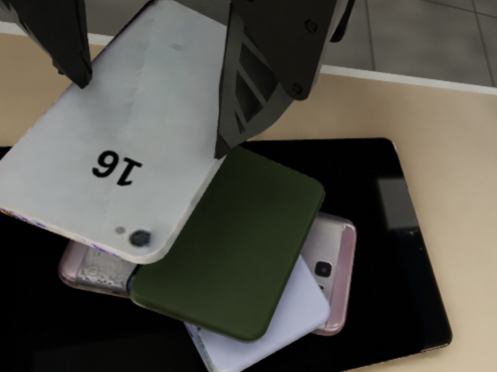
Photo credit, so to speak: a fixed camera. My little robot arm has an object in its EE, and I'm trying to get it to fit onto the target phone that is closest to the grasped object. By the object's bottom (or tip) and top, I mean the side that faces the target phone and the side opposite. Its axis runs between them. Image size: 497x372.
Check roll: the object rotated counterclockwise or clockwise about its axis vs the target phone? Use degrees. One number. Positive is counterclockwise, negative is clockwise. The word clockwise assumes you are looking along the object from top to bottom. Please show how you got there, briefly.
Across its bottom, its midline runs from [83, 90] to [227, 154]
Matched to the target phone, that would run from [82, 90] to [227, 154]
So it's rolled about 0°
Final answer: 0
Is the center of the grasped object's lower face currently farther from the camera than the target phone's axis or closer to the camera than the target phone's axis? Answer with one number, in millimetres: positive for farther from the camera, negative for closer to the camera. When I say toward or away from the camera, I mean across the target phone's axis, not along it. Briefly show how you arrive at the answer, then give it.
Bottom at [157, 123], target phone at [237, 231]
Gap along the axis ≈ 47.7 mm
Pushed straight on, it lands at [170, 182]
Its miss has a component of 52.5 px farther from the camera
Scale that way ≈ 1.78 px/mm
Offset = 52.5 / 1.78 = 29.5 mm
Final answer: 29.5
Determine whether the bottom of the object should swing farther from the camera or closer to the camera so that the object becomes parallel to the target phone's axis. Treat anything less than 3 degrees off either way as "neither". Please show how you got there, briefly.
If it were straight, the object would be seen about 37° from end-on
It's seen about 36° from end-on
Its top leans 37 - 36 = 1° closer to the camera, so its bottom points farther from the camera
Final answer: neither
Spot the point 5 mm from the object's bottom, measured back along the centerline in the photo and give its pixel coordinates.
[155, 115]
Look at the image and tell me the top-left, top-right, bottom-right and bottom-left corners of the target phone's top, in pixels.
[217, 135], [329, 184], [259, 344], [117, 293]
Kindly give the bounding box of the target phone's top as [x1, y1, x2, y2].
[117, 135, 329, 344]
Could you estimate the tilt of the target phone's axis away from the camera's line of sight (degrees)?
24 degrees
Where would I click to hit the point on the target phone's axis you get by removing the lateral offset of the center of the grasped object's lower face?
[239, 183]
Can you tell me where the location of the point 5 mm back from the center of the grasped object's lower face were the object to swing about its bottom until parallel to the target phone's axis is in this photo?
[155, 115]
